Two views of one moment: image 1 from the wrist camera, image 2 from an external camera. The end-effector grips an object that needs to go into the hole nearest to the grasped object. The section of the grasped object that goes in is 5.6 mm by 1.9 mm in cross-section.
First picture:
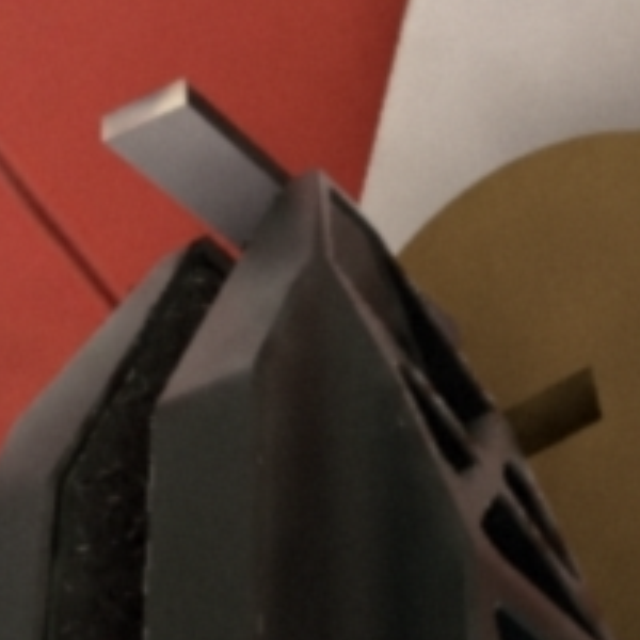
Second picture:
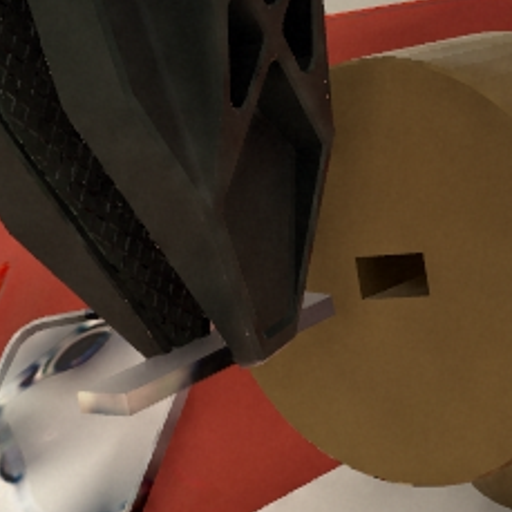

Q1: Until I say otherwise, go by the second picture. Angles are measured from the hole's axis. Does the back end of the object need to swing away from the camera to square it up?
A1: No
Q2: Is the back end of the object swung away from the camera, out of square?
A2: Yes
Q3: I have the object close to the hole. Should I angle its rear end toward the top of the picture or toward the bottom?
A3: Top
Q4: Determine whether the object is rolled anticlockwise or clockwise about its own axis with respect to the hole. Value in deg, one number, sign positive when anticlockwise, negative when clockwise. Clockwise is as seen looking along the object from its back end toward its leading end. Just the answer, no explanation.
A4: -1
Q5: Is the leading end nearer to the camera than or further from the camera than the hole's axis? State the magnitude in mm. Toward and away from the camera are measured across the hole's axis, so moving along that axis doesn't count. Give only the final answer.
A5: 0.4 mm nearer
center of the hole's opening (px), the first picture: (548, 417)
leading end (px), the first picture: (430, 349)
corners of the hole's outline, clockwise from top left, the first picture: (496, 414), (590, 364), (603, 419), (507, 469)
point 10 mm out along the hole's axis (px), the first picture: (464, 362)
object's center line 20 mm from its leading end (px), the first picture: (255, 198)
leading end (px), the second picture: (320, 300)
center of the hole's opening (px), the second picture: (392, 276)
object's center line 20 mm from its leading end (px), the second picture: (184, 363)
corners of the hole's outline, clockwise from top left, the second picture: (355, 257), (423, 252), (429, 296), (361, 299)
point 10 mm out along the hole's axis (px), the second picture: (339, 297)
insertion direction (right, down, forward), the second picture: [0.54, -0.18, 0.82]
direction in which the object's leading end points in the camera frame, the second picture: [0.59, -0.24, 0.77]
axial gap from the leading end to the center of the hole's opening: 13.7 mm
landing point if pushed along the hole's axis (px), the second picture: (393, 271)
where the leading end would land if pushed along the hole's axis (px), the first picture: (547, 425)
